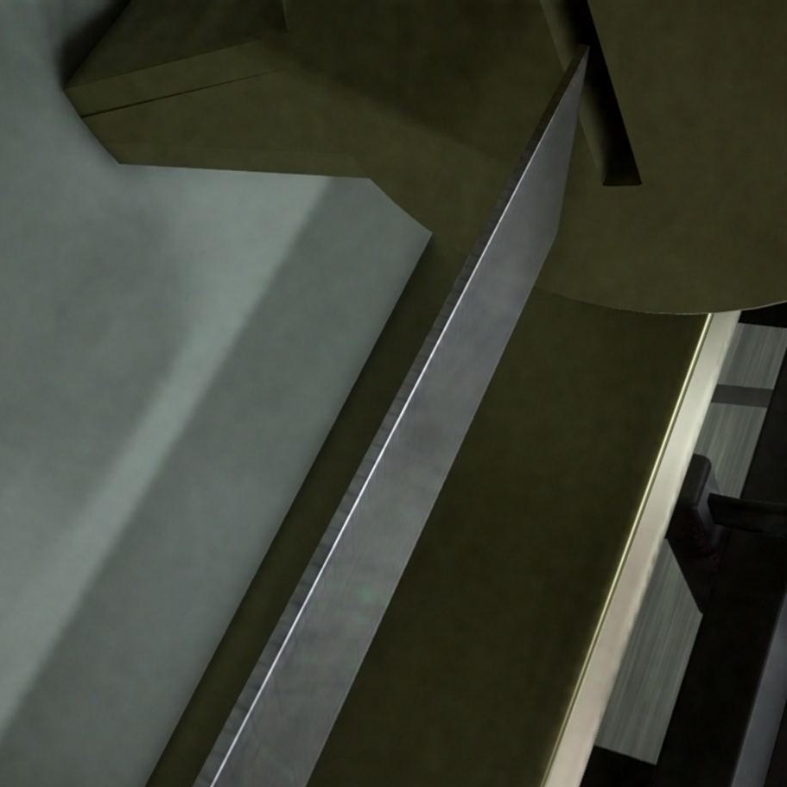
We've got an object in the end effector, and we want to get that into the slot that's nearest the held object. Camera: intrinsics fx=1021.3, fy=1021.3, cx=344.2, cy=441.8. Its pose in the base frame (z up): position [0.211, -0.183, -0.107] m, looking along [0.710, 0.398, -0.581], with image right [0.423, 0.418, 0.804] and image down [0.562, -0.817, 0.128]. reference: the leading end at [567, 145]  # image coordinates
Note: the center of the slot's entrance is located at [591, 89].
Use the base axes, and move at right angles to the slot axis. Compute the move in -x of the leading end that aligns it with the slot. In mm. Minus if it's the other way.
3.4
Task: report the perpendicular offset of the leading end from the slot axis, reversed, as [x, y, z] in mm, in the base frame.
[-3.4, 0.0, 2.0]
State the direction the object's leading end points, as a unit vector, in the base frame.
[0.15, 0.98, -0.09]
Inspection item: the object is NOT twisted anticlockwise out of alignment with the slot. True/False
True
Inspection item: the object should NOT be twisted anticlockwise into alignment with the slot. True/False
False
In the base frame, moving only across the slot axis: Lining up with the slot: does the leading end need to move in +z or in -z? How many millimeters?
+z, 2.0 mm
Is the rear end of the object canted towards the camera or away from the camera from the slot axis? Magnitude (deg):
Towards, 10 deg
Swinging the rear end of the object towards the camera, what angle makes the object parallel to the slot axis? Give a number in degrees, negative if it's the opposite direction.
-10
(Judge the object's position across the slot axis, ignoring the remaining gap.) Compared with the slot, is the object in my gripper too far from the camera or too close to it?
It's too far from the camera.
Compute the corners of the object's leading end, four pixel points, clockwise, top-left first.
[579, 42], [590, 44], [557, 232], [548, 230]
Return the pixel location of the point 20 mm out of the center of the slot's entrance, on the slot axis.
[530, 218]
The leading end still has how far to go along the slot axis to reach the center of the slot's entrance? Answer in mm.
5.2 mm
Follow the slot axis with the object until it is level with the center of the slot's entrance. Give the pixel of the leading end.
[582, 114]
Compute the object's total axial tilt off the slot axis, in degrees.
10 deg
